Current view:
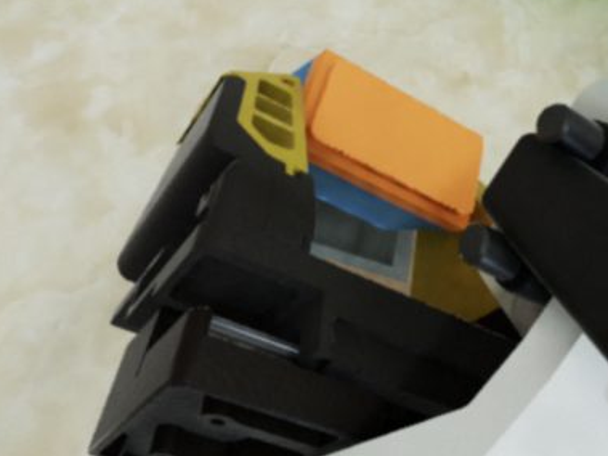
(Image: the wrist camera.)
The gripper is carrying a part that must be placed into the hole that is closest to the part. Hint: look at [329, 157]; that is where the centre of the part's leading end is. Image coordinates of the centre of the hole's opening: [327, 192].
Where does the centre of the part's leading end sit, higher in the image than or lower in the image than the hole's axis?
Higher

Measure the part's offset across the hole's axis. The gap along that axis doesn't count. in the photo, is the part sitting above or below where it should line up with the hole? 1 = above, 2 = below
1

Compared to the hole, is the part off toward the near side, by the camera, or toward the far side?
Toward the far side, 3 mm.

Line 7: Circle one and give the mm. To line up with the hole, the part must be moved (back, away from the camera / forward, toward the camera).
Forward, toward the camera, 3 mm

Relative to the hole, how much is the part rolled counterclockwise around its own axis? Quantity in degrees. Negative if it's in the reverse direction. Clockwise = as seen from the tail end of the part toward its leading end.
-6

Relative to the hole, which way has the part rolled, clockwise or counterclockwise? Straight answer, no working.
Clockwise
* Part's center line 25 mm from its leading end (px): [360, 149]
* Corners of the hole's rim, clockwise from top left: [261, 117], [406, 173], [392, 266], [229, 216]
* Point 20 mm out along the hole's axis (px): [352, 190]
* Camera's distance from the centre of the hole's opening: 19.6 cm
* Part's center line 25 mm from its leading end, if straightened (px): [361, 149]
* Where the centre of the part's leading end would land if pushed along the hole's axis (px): [327, 157]
